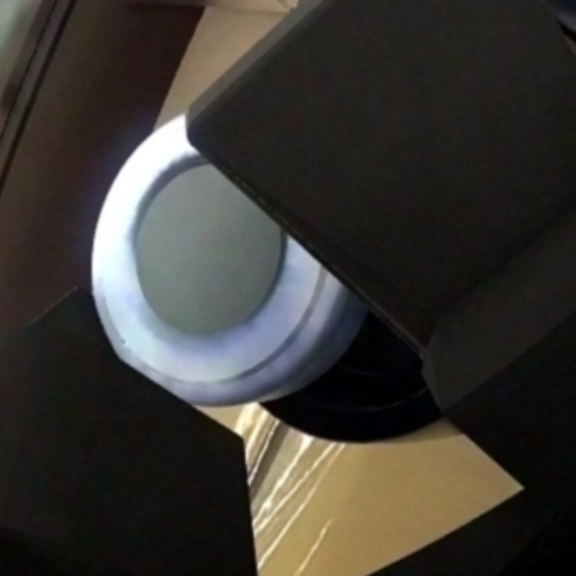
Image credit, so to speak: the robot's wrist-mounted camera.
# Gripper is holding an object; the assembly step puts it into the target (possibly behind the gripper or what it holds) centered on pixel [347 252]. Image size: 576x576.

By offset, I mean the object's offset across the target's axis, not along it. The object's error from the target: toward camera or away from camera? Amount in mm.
Away from camera, 20.8 mm.
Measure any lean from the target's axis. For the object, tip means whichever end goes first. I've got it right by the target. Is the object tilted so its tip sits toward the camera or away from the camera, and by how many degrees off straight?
Tip away from the camera, 10°
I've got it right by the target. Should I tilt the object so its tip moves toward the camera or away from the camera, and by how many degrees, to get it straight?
Tip toward the camera, 10°
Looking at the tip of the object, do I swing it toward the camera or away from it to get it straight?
Toward
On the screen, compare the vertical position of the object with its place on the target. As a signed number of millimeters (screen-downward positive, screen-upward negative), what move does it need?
-7.4 mm
